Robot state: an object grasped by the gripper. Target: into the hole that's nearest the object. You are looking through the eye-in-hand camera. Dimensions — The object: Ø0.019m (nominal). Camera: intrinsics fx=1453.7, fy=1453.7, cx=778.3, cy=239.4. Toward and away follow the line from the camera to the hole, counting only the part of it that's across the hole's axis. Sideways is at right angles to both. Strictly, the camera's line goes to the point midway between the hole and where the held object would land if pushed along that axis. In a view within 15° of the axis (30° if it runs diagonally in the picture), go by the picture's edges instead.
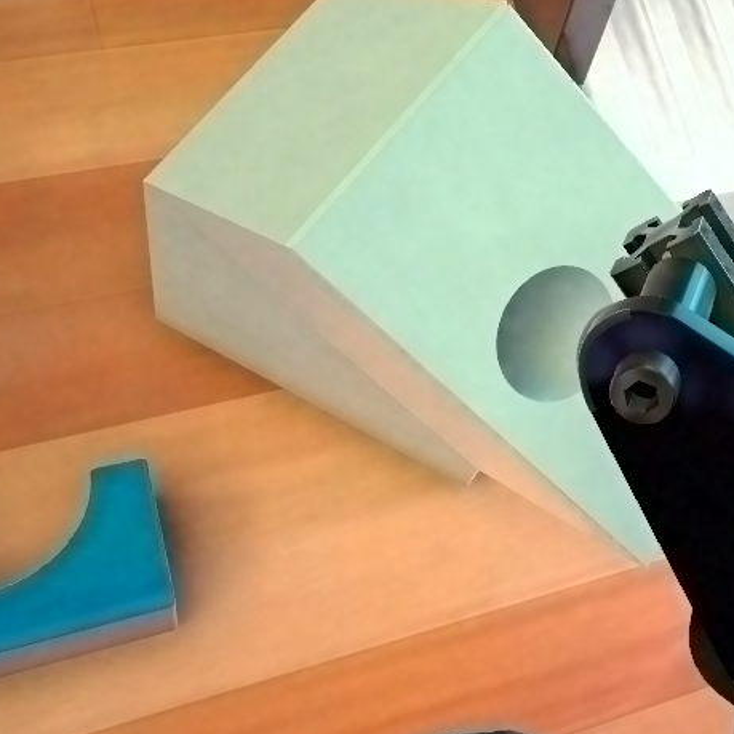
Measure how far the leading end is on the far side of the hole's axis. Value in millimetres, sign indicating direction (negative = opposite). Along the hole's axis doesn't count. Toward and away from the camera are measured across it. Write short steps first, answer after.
Leading end at (608, 354), hole at (557, 334)
Gap along the axis ≈ 18.1 mm
Pushed straight in, it lands at (547, 328)
Its miss has a component of 12.1 px nearer to the camera
Scale that way ≈ 4.9 px/mm
Offset = 12.1 / 4.9 = 2.5 mm
Answer: -2.5

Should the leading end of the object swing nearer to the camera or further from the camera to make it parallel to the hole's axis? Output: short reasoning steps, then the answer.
If it were straight, the object would be seen about 38° from end-on
It's seen about 46° from end-on
Its rear end leans 46 - 38 = 8° further from the camera, so its leading end points nearer to the camera
Answer: further

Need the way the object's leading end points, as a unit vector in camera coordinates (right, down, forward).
[-0.79, -0.02, 0.61]

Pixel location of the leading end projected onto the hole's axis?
(619, 360)
